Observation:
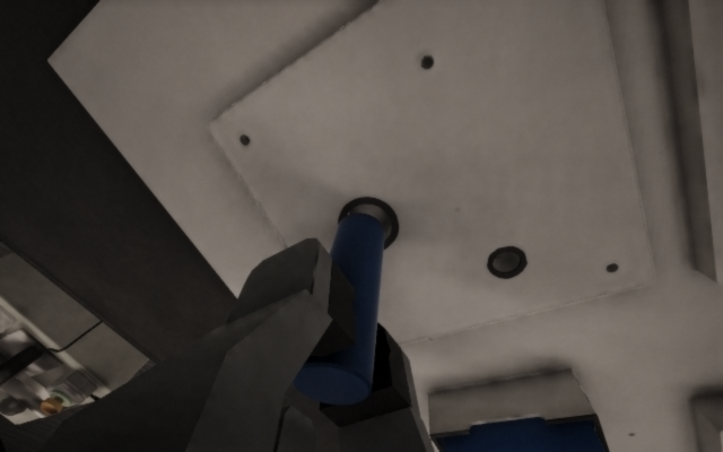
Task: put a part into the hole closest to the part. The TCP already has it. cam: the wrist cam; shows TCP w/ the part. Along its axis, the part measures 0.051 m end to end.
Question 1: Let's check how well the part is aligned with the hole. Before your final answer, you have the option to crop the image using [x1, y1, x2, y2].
[210, 150, 490, 430]
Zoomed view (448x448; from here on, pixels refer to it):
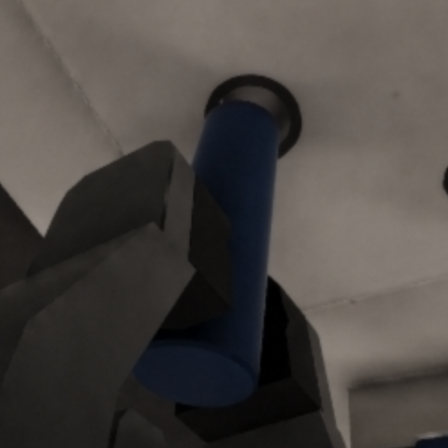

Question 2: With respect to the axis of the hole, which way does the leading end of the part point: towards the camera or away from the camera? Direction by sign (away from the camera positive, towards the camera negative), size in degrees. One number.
-9

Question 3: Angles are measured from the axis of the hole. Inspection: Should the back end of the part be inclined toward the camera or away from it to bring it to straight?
The back end should be inclined 9° toward the camera.

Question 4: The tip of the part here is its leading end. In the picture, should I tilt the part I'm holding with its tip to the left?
No

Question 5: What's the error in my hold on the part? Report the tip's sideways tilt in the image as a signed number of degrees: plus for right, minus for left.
-6°

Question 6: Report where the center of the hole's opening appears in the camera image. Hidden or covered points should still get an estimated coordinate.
[252, 121]

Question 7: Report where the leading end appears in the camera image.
[241, 130]

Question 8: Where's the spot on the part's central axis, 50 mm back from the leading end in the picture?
[193, 374]

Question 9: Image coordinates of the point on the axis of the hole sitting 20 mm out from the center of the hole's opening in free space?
[236, 168]

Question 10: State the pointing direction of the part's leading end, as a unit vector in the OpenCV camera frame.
[0.12, -0.58, 0.81]

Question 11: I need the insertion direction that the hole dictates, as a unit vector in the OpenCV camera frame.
[0.17, -0.43, 0.89]

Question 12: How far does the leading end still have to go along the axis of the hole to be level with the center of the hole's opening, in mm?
5.4 mm

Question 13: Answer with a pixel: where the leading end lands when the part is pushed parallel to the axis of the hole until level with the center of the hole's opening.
[245, 119]

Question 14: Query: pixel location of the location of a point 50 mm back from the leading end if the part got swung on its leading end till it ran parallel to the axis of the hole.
[167, 326]
